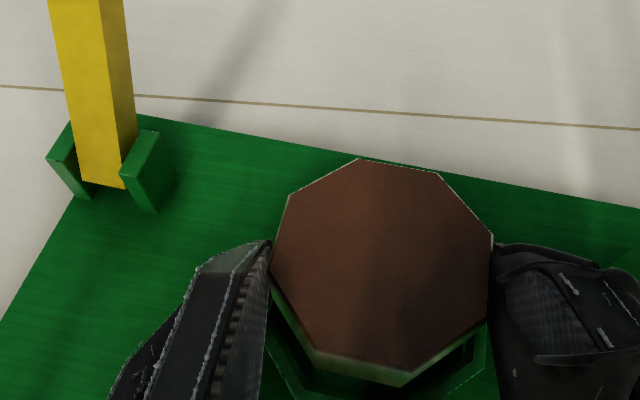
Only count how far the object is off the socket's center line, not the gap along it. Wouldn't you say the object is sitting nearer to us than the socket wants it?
No
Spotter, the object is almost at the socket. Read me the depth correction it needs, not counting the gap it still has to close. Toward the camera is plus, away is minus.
+2.1 mm
